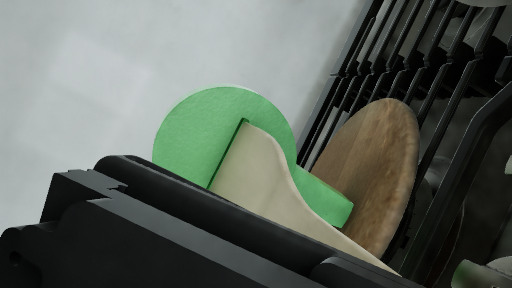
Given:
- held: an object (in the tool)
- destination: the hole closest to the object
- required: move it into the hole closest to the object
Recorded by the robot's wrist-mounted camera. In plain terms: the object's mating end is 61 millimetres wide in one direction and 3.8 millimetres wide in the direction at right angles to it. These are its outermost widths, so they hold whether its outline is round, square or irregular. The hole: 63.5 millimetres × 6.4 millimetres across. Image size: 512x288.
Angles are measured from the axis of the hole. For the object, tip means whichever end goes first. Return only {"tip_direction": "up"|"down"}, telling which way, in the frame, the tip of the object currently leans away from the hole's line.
{"tip_direction": "up"}
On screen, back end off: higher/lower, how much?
Lower, 2°
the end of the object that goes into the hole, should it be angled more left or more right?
right
